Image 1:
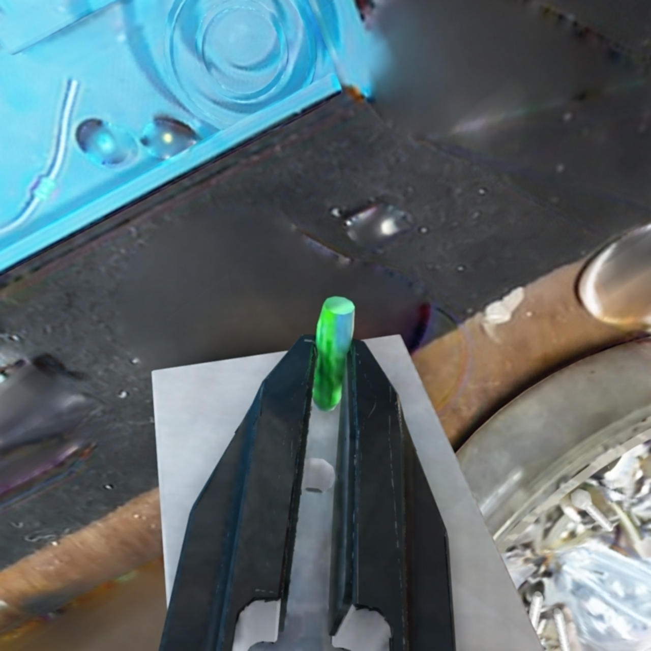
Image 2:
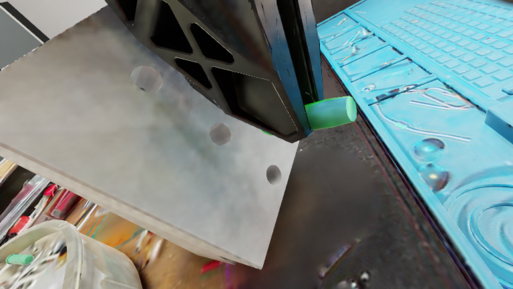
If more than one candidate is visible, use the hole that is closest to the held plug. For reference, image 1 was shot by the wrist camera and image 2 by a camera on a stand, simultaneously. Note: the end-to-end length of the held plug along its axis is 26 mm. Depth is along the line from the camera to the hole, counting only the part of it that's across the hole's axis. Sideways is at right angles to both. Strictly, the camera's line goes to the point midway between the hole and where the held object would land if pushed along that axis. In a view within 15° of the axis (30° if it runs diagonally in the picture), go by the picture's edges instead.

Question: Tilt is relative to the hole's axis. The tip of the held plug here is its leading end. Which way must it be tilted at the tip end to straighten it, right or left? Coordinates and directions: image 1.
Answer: right
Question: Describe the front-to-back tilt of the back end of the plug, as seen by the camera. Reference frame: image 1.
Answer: Leaning away from the camera
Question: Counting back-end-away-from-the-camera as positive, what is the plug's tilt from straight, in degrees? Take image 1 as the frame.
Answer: 10.0 degrees
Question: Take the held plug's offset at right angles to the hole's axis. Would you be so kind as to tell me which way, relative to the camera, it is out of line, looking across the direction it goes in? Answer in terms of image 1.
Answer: Away from the camera
